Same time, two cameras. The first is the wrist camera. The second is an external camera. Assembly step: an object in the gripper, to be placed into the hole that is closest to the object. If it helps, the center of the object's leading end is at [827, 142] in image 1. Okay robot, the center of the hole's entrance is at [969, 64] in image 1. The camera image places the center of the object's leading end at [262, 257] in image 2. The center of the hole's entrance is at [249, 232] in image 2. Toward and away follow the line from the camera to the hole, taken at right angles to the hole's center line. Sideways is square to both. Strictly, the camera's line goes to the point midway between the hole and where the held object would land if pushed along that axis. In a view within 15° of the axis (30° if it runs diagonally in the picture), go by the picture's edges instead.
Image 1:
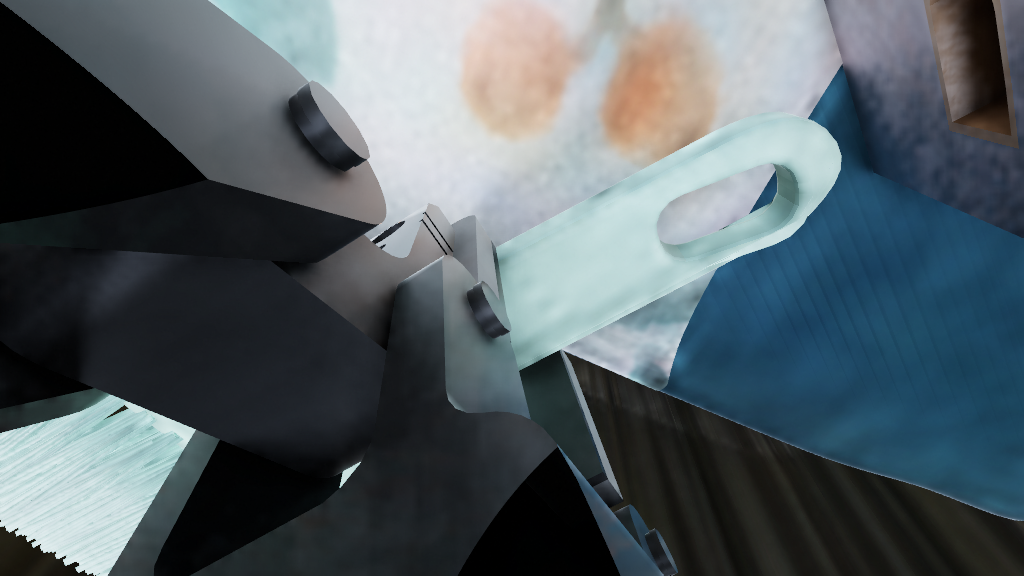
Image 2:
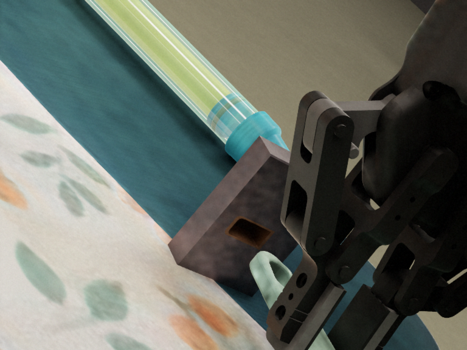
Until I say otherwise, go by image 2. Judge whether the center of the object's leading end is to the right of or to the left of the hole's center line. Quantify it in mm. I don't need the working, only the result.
0 mm

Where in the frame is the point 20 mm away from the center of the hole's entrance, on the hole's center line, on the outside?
[264, 260]

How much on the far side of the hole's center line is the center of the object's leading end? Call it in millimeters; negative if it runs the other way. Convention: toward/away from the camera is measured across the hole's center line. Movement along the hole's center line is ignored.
0

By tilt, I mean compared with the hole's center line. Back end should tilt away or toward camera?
away

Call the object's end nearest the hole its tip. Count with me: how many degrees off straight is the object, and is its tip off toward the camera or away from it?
3 degrees, away from the camera.

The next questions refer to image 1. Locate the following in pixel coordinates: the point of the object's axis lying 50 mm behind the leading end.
[531, 295]

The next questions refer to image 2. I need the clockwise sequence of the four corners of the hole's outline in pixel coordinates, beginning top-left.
[240, 217], [271, 231], [257, 247], [226, 232]

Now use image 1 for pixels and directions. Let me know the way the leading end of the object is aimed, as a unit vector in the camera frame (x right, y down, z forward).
[0.85, -0.45, -0.27]

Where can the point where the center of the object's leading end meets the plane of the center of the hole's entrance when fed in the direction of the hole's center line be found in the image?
[967, 66]

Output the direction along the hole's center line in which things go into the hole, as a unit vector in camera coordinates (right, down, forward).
[0.83, -0.47, -0.32]

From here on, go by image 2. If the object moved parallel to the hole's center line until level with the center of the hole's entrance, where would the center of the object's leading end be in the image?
[249, 233]

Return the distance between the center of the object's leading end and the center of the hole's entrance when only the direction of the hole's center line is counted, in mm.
18 mm

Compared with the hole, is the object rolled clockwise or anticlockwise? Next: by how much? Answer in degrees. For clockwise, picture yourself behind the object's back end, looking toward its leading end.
Anticlockwise, 1 deg

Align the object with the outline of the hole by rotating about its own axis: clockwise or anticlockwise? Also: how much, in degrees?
Clockwise, 1 deg

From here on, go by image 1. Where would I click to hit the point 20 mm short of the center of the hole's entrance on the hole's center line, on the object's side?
[812, 149]

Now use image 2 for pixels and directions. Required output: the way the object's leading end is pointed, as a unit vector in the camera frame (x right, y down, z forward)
[-0.31, -0.55, 0.77]

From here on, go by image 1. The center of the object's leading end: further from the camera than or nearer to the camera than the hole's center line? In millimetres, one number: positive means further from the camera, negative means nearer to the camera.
0

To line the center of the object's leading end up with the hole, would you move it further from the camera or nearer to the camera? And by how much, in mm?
0 mm
